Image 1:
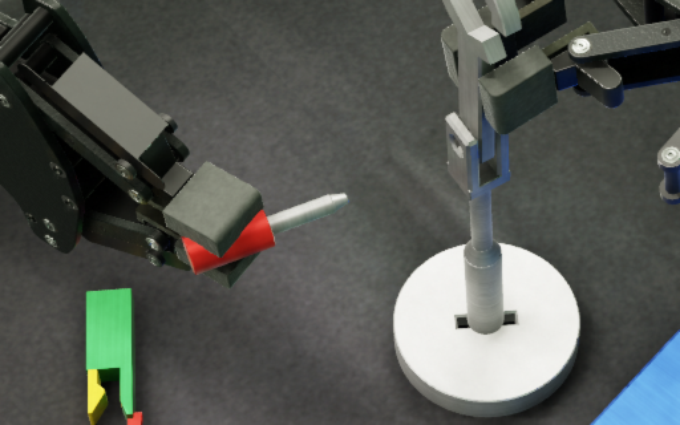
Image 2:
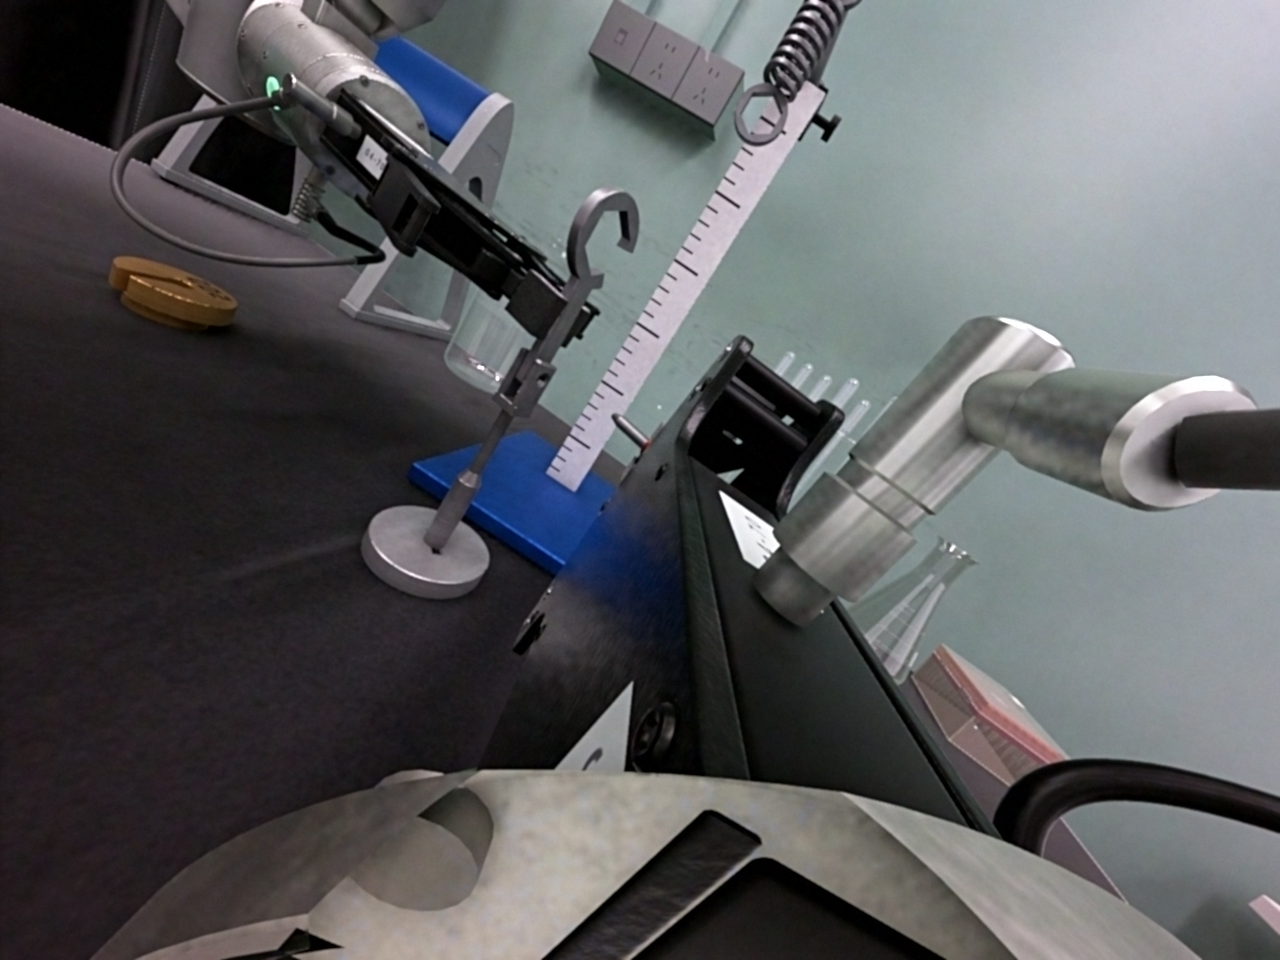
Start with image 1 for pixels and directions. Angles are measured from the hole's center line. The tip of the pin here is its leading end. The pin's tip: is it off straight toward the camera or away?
Toward, by 5°.
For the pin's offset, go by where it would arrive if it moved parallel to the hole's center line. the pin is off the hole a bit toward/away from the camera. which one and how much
toward, 7.4 mm
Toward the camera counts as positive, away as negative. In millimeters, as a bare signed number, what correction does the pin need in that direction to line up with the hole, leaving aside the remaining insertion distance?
-7.4
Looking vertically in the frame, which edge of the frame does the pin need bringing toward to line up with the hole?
The bottom edge
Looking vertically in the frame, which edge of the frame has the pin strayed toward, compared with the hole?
The top edge
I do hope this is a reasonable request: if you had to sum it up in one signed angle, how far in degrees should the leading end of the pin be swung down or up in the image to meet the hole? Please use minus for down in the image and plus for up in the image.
+7°
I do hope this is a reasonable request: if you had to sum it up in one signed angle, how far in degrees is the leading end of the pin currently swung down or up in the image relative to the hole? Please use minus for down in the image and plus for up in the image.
-7°
